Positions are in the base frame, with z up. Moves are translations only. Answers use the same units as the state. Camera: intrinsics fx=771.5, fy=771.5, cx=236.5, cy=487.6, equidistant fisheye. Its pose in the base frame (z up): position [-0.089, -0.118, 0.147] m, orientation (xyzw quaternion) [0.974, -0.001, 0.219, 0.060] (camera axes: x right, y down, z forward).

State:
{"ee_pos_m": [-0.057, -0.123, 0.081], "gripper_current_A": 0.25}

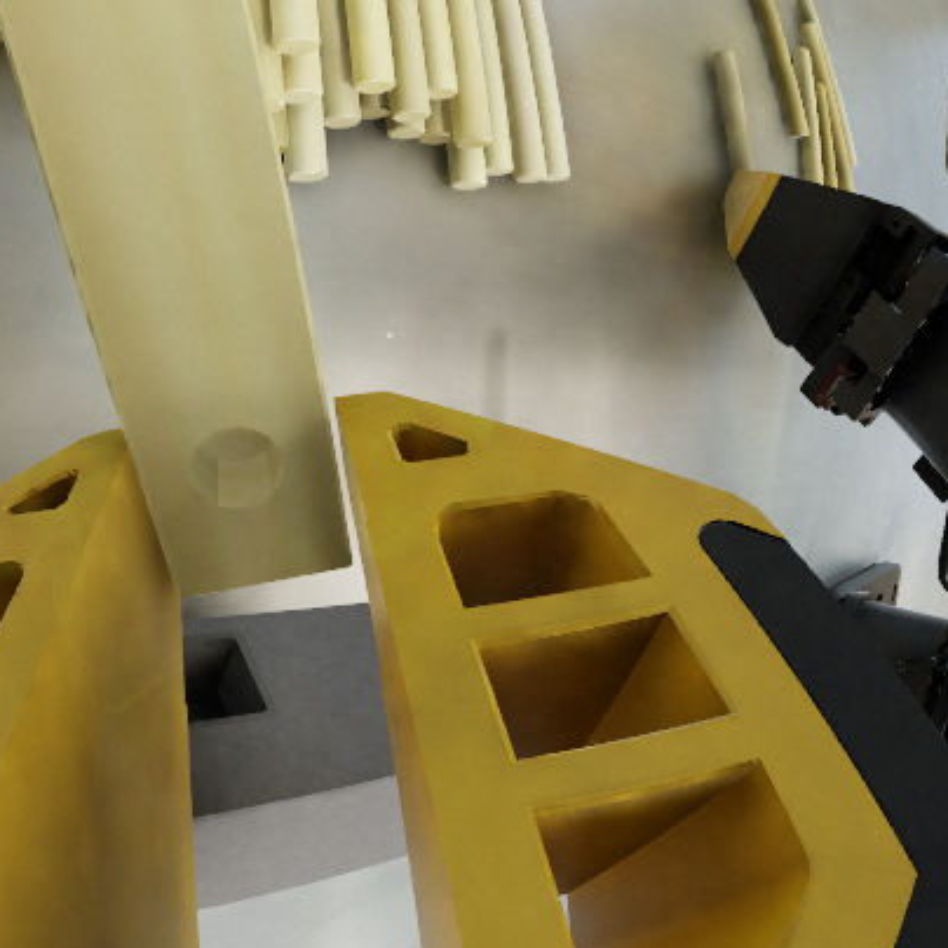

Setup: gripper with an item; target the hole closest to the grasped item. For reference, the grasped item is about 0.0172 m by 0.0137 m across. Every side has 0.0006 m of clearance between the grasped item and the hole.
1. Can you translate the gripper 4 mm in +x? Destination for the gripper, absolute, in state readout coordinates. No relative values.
[-0.053, -0.123, 0.081]
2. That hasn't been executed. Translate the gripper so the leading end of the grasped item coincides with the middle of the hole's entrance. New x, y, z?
[-0.052, -0.150, 0.051]
